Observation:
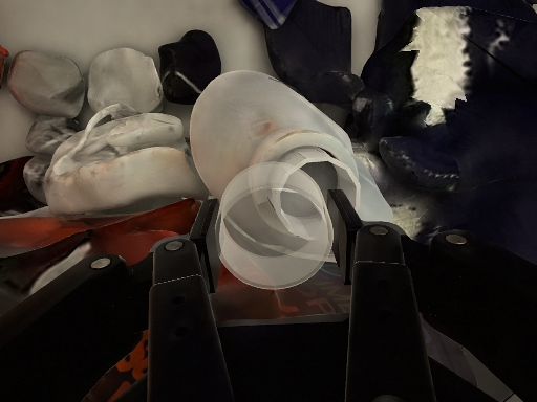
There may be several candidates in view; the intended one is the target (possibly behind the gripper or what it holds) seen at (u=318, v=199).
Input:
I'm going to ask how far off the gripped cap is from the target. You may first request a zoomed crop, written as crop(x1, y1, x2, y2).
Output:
crop(130, 70, 410, 350)
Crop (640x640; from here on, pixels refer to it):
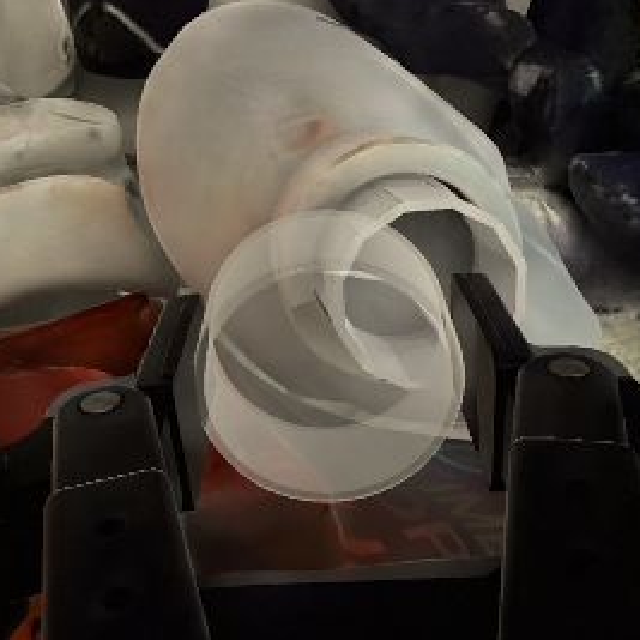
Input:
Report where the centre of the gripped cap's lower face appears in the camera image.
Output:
[325, 327]
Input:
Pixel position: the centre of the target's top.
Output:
[431, 297]
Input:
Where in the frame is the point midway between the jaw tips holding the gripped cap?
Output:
[326, 325]
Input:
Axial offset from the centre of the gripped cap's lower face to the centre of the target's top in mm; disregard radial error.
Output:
5.4 mm
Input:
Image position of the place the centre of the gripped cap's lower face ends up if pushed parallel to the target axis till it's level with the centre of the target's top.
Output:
[322, 318]
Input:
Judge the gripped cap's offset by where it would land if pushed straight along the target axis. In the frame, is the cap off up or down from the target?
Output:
down
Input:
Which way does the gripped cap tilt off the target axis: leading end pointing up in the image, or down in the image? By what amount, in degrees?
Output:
5 degrees up
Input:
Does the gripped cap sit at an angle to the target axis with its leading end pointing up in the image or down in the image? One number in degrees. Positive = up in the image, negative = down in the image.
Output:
5
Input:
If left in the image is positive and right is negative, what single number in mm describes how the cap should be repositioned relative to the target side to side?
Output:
-21.8 mm
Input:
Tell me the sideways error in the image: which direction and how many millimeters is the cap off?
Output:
Left, 21.8 mm
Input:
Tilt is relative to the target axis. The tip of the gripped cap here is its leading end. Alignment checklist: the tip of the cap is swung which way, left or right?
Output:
right
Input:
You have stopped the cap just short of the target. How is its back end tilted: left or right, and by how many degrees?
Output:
Left, 5°
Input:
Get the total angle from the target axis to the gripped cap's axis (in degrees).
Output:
7
